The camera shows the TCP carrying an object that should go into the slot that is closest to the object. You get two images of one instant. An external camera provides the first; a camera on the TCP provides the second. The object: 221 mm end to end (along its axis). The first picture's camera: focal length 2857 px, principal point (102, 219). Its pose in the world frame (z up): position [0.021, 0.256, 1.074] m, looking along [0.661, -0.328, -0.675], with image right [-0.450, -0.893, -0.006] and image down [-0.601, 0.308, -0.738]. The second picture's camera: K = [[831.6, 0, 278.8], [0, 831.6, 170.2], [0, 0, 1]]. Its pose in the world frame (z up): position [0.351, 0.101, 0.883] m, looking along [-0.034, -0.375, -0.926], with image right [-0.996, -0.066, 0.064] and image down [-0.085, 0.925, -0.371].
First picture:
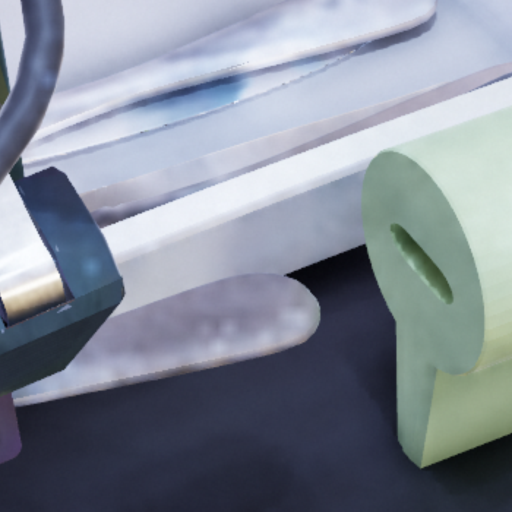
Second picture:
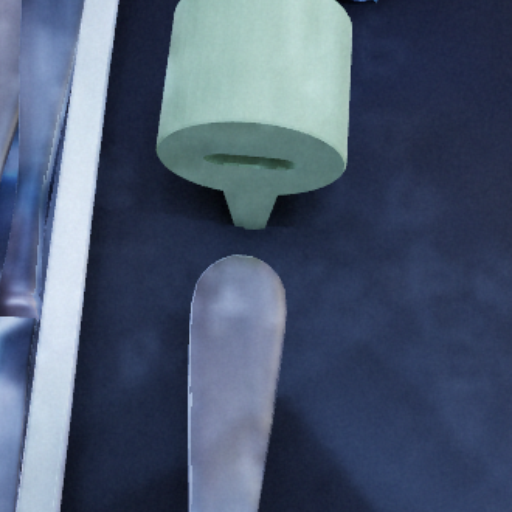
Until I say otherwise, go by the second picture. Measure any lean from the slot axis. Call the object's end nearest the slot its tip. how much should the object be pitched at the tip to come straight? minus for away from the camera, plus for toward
+6°

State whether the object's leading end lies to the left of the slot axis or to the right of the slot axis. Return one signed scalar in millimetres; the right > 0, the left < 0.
0.1

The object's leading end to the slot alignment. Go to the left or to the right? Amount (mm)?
0.1 mm left

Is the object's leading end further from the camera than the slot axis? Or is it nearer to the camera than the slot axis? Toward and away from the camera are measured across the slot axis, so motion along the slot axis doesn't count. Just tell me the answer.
nearer

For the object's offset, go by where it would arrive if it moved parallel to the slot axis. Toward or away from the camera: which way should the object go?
Away from the camera
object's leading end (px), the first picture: (312, 297)
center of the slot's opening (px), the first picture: (421, 263)
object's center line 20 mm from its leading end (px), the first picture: (220, 323)
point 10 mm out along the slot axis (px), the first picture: (376, 279)
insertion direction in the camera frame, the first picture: [0.89, -0.31, 0.33]
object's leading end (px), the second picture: (243, 256)
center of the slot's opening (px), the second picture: (251, 162)
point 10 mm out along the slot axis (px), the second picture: (247, 200)
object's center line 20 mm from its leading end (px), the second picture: (236, 341)
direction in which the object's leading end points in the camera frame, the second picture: [0.05, -0.88, 0.47]
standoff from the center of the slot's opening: 24.0 mm
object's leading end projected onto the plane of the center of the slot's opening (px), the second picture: (251, 159)
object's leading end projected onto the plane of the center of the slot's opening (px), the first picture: (422, 257)
